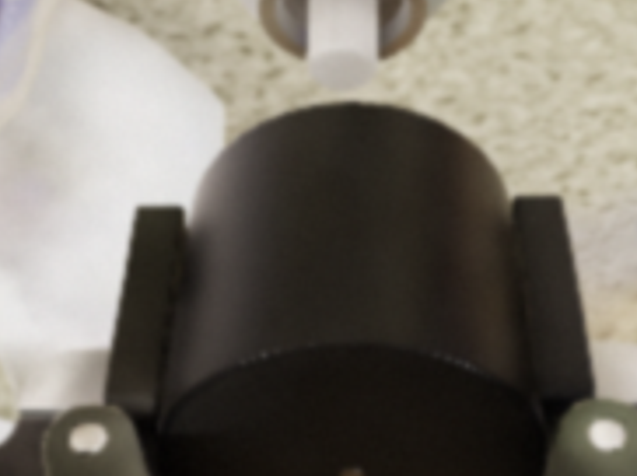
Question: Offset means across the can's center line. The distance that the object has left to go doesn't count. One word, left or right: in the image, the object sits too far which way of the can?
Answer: right

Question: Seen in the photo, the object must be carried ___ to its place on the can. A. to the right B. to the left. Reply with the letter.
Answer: B

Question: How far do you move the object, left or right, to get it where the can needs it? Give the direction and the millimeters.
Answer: 2 mm left

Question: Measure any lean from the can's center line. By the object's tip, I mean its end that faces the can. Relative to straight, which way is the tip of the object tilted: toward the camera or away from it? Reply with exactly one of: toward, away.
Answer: away

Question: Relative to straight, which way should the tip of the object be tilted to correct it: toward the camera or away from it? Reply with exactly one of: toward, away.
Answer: toward

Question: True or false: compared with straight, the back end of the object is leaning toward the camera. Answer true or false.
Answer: true

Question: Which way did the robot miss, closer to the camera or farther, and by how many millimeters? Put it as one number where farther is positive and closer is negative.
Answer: +6 mm

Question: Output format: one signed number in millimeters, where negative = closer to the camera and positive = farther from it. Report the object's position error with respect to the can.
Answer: 6

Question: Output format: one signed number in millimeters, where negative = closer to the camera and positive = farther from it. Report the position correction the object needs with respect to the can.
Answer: -6
